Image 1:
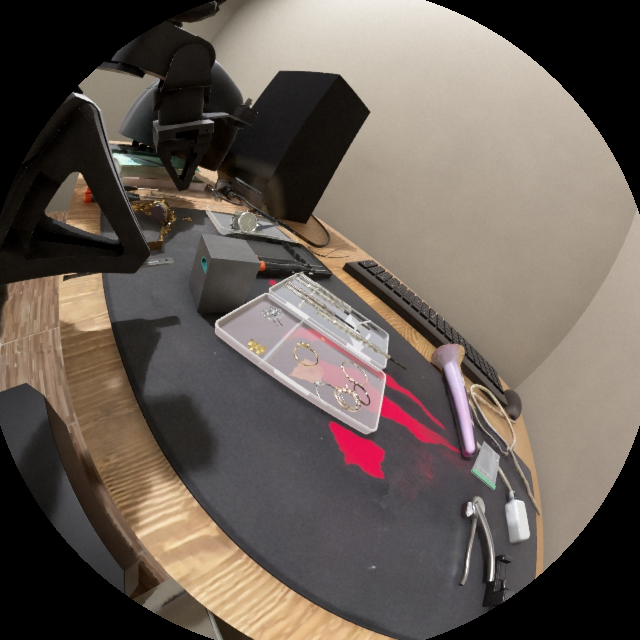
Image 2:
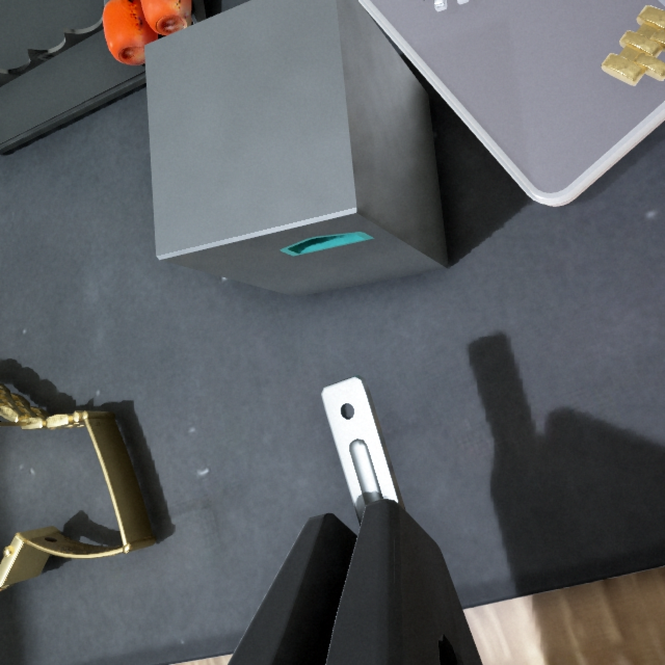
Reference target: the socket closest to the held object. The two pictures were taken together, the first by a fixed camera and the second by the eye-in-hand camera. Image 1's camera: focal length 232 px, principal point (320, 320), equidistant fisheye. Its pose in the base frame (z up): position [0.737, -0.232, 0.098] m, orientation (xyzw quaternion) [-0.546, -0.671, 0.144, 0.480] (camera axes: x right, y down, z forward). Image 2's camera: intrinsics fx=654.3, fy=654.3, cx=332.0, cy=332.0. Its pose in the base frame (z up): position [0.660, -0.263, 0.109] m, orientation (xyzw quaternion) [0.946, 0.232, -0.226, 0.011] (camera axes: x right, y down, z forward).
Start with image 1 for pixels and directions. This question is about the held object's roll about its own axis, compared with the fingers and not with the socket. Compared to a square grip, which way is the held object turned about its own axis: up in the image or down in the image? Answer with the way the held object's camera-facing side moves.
Up

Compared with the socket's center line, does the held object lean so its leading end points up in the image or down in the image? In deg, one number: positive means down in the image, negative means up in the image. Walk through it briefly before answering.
Leading end at (173, 260)
50 mm back along its center line: (87, 273)
If it were straight, that would be at (88, 257)
The difference has a component of 15.2 px down in the image
At about 2.04 px/mm, that's 15.2 / 2.04 = 7.5 mm
Its rear end leans asin(7.5 / 50) = 9° that way, so its leading end points up in the image
=> -9

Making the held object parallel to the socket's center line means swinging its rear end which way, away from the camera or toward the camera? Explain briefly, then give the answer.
If it were straight, the held object would be seen about 80° from end-on
It's seen about 72° from end-on
Its rear end leans 80 - 72 = 8° toward the camera, so its leading end points away from the camera
=> Away

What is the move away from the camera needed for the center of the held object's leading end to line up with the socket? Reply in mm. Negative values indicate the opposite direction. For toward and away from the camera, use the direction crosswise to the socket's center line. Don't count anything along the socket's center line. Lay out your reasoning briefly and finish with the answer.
Image 1: leading end at (173, 260), socket at (204, 263)
Image 2: leading end at (340, 380), socket at (322, 242)
Let g be the gap along the axis, d the offset away from image 1's camera, and s the offset downward in image 1
s ≈ -0.4 mm
In image 1 it looks 18.4 mm out along the axis: 0.95 g + 0.3 d = 18.4
In image 2 it looks 0.7 mm across the axis (right is positive): -0.56 d + 0.83 s = 0.7
Solving: g = 20.0 mm, d = -1.8 mm
=> 1.8
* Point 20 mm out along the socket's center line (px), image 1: (172, 260)
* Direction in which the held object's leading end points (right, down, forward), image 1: [0.60, -0.21, 0.77]
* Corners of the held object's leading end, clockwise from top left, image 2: (317, 388), (359, 373), (363, 373), (322, 387)
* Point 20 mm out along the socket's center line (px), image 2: (335, 383)
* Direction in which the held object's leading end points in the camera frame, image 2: [-0.29, -0.95, 0.16]
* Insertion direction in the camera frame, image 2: [-0.09, -0.99, 0.14]
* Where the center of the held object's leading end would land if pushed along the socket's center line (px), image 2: (327, 238)
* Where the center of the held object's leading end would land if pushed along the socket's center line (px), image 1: (205, 262)

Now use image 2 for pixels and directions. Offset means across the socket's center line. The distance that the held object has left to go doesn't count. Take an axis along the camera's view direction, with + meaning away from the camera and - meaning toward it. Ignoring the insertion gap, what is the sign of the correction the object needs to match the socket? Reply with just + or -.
+

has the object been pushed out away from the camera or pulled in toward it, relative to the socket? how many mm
pulled in toward the camera, 1.8 mm
